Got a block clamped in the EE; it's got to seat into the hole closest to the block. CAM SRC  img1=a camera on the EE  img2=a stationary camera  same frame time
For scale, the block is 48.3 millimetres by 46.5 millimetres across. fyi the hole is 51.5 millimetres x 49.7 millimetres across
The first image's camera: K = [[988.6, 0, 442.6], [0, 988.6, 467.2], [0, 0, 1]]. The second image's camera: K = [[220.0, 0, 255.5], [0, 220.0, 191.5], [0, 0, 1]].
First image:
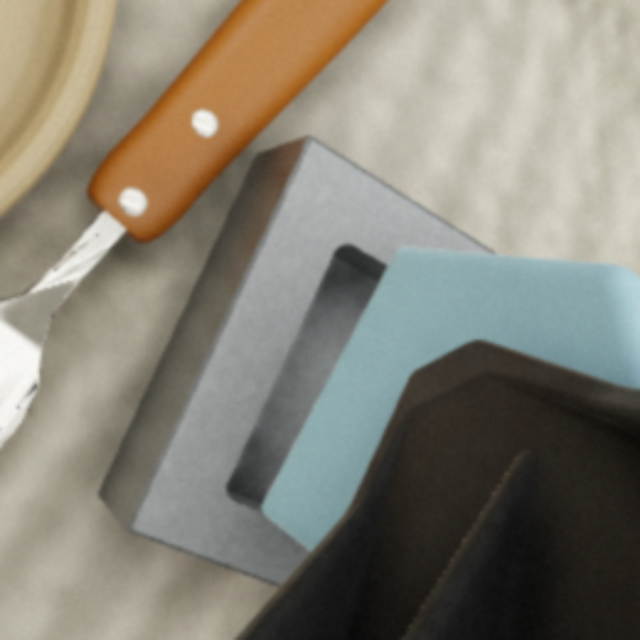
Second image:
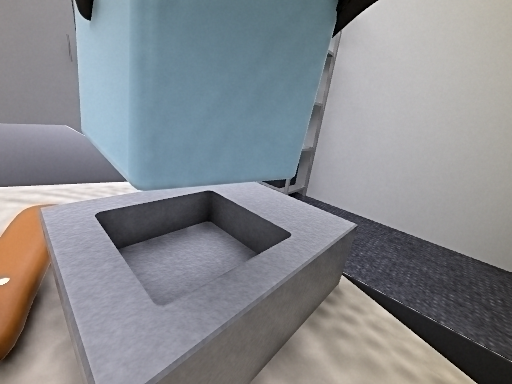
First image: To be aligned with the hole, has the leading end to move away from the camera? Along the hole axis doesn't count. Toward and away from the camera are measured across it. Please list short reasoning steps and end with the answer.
The first image: leading end at (435, 437), hole at (393, 421)
The second image: leading end at (190, 158), hole at (195, 224)
Let g be the gap along the axis, d the offset away from the first image's camera, and s the offset downward in the first image
s ≈ 0.4 mm
In the first image it looks 7.5 mm out along the axis: 0.43 g + 0.9 d = 7.5
In the second image it looks 20.0 mm out along the axis: 0.87 g + 0.32 d - 0.37 s = 20.0
Solving: g = 24.4 mm, d = -3.3 mm
Answer: yes

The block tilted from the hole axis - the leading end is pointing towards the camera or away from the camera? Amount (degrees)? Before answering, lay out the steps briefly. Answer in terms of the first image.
Leading end at (435, 437)
10 mm back along its center line: (465, 449)
If it were straight, that would be at (462, 446)
The difference has a component of 3.4 px away from the camera
At about 5.39 px/mm, that's 3.4 / 5.39 = 0.6 mm
Its rear end leans asin(0.6 / 10) = 3° that way, so its leading end points towards the camera
Answer: towards, 3°

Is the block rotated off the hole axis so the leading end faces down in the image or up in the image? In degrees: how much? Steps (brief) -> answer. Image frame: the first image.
Leading end at (435, 437)
10 mm back along its center line: (465, 449)
If it were straight, that would be at (462, 446)
The difference has a component of 2.7 px down in the image
At about 6.21 px/mm, that's 2.7 / 6.21 = 0.4 mm
Its rear end leans asin(0.4 / 10) = 2° that way, so its leading end points up in the image
Answer: up, 2°

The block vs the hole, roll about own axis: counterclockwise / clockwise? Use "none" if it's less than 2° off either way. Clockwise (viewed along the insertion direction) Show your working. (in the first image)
Across its leading end, its midline runs from (369, 562) to (500, 312)
Matched to the hole, that would run from (374, 564) to (495, 309)
So it's rolled about 3° clockwise
Answer: clockwise
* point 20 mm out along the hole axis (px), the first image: (440, 436)
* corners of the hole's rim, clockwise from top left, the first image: (340, 238), (543, 356), (440, 584), (221, 496)
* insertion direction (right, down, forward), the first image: [-0.45, -0.17, 0.87]
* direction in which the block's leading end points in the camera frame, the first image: [-0.49, -0.23, 0.84]
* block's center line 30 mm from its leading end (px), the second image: (202, 46)
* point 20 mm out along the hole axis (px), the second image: (197, 170)
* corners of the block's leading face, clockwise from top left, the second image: (81, 135), (211, 144), (296, 179), (133, 195)
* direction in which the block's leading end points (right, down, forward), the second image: [-0.20, 0.93, 0.32]
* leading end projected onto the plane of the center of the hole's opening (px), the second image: (188, 227)
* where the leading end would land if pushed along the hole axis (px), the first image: (378, 419)

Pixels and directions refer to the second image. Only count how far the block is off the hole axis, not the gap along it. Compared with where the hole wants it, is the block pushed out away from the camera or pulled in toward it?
Pulled in

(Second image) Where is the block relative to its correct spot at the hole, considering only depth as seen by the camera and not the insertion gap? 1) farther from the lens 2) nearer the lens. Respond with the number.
2

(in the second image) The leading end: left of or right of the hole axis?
left

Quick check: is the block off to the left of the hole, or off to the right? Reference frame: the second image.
It's off to the left.

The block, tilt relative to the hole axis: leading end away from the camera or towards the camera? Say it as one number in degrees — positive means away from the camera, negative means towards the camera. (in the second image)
0
